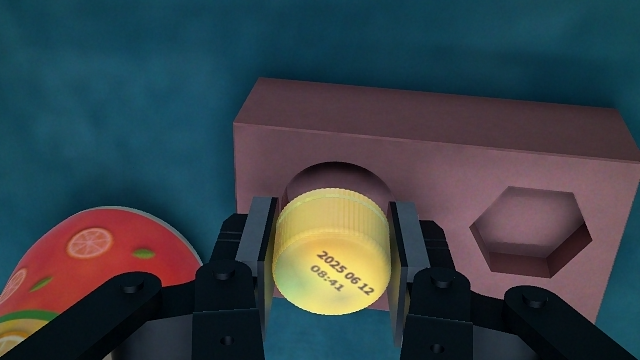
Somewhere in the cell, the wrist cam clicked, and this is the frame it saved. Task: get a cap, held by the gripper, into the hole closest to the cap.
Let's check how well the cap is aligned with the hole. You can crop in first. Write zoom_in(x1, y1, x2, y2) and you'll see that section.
zoom_in(240, 110, 470, 340)
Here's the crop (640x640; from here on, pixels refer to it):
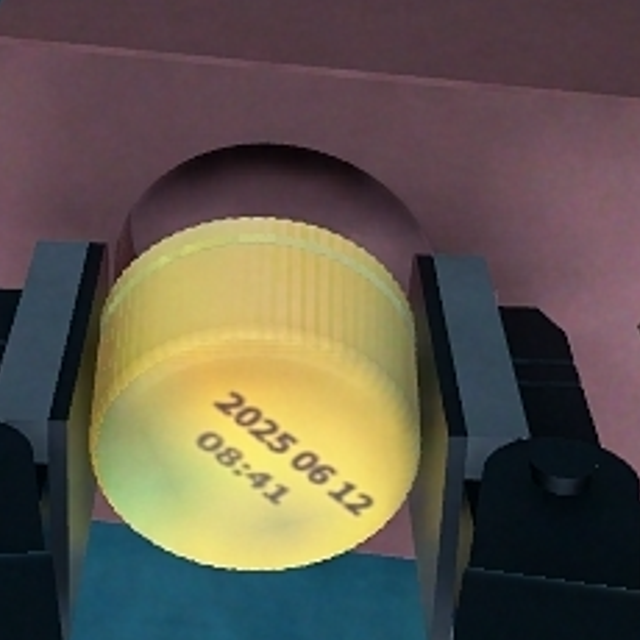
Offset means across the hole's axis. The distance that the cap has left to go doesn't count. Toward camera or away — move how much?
4 mm away from the camera.
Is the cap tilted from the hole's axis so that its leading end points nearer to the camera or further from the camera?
Nearer
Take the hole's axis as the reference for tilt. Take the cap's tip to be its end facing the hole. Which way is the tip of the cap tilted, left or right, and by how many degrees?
Left, 7 degrees
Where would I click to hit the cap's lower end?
(257, 341)
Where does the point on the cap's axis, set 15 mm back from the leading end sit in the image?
(254, 450)
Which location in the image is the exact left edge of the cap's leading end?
(99, 320)
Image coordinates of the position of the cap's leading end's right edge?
(412, 363)
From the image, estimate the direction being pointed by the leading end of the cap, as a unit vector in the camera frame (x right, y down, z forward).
[0.03, -0.59, 0.80]
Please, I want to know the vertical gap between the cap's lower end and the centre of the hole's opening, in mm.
16 mm
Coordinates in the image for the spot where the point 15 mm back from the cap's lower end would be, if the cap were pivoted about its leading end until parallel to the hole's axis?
(235, 436)
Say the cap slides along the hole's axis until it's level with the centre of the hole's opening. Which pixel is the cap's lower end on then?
(277, 252)
